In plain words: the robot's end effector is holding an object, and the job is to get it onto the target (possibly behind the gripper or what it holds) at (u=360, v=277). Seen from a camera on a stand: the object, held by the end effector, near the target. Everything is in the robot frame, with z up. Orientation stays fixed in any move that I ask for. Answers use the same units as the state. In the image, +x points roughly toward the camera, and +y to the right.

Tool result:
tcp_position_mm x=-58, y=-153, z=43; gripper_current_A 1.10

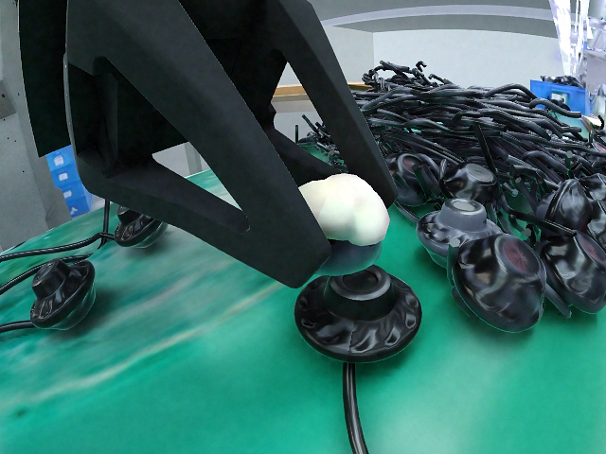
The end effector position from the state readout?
x=-58, y=-153, z=43

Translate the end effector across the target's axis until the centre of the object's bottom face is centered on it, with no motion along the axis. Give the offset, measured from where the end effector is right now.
x=-4, y=7, z=0
